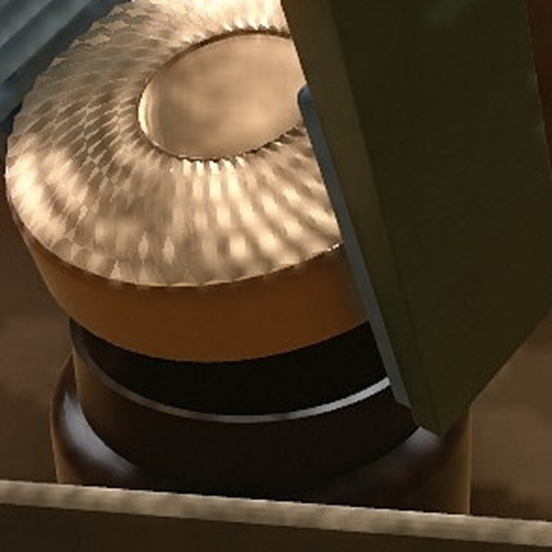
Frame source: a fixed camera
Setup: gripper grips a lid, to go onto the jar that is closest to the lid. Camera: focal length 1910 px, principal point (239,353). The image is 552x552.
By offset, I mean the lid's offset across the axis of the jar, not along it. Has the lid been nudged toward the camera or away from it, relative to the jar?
Toward it
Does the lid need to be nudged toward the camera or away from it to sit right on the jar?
Away from it
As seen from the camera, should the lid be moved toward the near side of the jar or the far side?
far
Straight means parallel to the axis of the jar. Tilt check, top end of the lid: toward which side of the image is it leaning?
Left
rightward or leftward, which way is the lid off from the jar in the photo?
rightward
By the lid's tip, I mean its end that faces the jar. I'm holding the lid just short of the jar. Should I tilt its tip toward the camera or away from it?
Toward the camera.
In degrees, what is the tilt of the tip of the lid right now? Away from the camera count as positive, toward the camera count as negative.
+12°
